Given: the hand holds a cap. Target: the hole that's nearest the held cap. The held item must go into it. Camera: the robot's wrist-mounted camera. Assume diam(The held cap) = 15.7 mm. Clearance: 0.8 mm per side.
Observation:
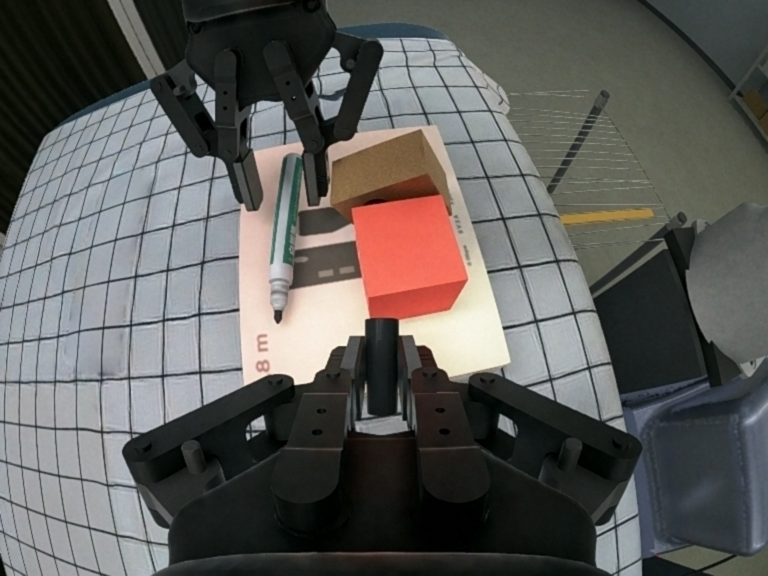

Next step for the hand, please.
Tilt the cap's back end 9° to the near side, pivoting on its leading end. Shift the cap 9.7 mm to the far side. Then push it straight in.
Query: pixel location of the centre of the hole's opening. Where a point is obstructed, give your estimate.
(377, 207)
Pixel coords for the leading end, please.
(381, 319)
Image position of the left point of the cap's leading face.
(364, 319)
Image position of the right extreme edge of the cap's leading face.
(398, 319)
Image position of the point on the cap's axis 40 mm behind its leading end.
(382, 406)
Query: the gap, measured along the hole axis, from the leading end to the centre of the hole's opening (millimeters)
67.9 mm
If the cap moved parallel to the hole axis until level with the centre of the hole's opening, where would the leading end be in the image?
(377, 197)
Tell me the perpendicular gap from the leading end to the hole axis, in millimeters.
9.7 mm
